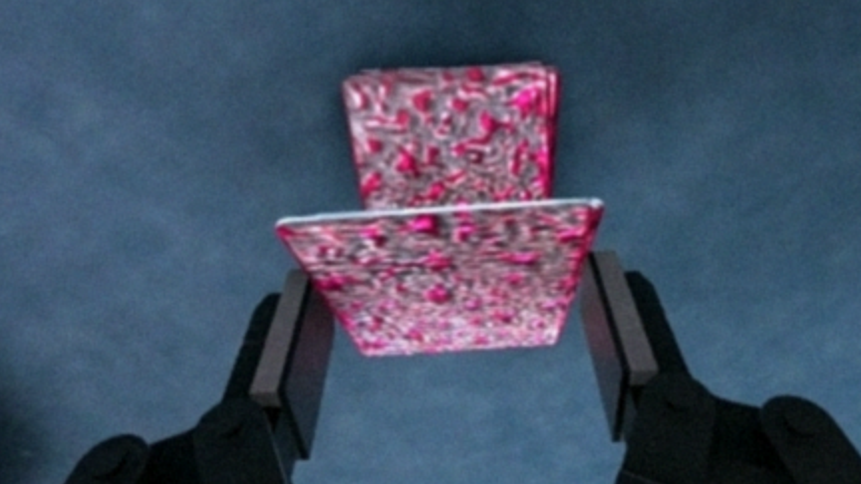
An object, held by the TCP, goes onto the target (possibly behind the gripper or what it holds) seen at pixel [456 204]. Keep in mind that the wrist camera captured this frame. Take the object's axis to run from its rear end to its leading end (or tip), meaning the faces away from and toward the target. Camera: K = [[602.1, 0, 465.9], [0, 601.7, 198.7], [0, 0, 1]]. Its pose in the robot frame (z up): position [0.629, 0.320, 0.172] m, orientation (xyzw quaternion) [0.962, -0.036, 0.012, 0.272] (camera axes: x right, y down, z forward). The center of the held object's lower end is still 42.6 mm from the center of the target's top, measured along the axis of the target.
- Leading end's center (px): [460, 289]
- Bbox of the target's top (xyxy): [338, 61, 550, 316]
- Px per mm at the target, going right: 3.1
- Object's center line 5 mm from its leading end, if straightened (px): [461, 302]
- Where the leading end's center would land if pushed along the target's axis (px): [456, 202]

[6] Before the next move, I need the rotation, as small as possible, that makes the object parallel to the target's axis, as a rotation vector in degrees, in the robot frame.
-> [-28, 1, 0]

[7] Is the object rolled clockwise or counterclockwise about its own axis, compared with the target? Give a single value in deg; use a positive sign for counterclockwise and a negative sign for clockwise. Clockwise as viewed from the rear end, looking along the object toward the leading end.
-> -0.7

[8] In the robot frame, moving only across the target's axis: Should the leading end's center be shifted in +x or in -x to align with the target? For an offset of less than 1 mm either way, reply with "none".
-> none

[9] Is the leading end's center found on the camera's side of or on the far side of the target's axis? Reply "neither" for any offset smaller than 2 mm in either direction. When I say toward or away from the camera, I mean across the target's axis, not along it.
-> neither

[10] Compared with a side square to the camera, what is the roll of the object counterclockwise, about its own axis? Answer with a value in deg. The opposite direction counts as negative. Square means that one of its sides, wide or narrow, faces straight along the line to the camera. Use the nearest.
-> +0.9

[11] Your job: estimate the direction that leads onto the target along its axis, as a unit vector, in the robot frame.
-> [0.00, 0.00, -1.00]

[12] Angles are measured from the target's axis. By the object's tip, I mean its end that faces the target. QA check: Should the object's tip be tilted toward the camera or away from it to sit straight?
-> The tip should be tilted 28.2° away from the camera.
